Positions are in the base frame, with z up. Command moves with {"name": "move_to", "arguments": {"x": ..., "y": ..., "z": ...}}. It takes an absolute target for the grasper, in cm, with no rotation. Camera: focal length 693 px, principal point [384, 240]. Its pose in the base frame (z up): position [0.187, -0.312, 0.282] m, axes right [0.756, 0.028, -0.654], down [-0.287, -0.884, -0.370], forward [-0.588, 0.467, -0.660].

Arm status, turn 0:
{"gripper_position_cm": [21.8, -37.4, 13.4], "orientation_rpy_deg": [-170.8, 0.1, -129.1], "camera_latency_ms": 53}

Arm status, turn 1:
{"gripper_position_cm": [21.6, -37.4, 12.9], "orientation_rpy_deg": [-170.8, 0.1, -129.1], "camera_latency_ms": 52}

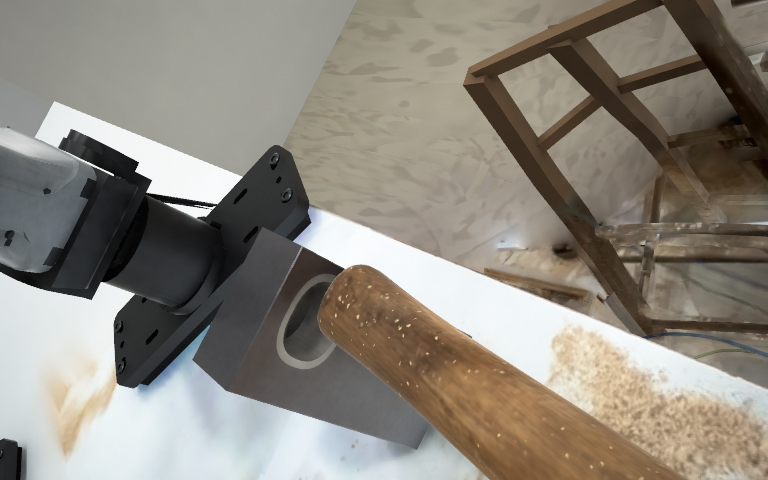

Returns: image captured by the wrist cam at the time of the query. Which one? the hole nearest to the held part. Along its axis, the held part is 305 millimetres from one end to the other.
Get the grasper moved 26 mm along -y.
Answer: {"name": "move_to", "arguments": {"x": 21.6, "y": -40.0, "z": 12.9}}
